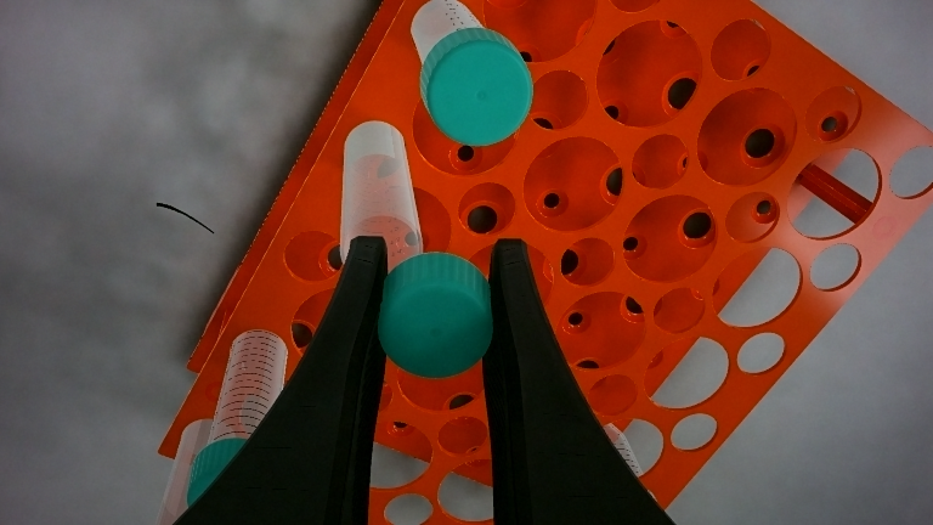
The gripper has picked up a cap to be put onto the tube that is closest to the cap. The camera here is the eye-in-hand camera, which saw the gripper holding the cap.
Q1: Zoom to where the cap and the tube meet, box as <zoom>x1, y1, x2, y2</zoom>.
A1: <zoom>340, 120, 650, 430</zoom>
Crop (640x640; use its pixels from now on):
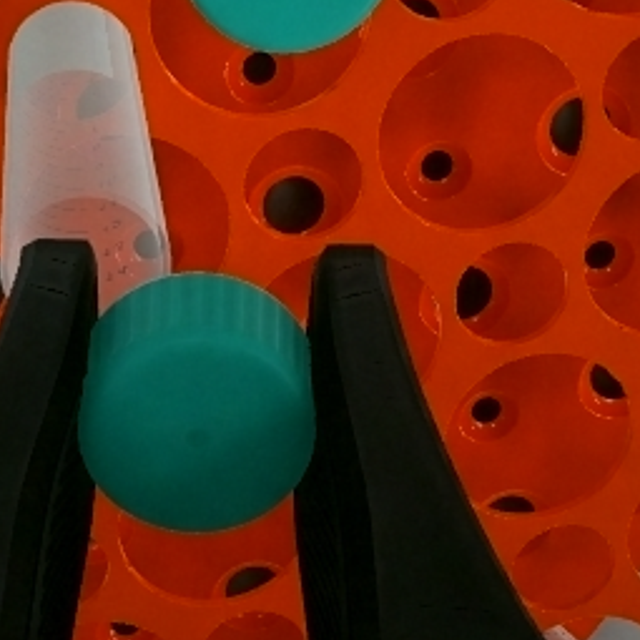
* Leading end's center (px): [197, 377]
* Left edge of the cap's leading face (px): [80, 387]
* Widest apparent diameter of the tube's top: 172 px
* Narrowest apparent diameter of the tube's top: 151 px
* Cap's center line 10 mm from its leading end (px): [196, 434]
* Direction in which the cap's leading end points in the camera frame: [-0.03, -0.43, 0.90]
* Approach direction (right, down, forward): [-0.13, -0.45, 0.88]
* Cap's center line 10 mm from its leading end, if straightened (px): [208, 436]
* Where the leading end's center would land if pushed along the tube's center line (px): [181, 288]
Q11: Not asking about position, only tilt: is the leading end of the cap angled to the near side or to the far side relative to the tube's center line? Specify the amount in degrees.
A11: 2 degrees to the far side
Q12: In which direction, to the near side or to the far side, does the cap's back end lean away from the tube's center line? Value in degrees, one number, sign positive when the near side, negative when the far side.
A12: +2
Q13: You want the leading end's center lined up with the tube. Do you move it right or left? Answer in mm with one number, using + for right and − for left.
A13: -9.1
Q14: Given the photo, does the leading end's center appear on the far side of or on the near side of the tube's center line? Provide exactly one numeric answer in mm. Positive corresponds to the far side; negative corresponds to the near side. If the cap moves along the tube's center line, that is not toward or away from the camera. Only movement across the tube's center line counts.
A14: +3.6
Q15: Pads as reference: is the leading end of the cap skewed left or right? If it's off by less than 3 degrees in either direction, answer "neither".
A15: neither
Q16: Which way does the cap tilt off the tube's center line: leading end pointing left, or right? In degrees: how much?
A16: 6 degrees right
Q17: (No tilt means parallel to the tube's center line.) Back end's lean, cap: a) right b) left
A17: b
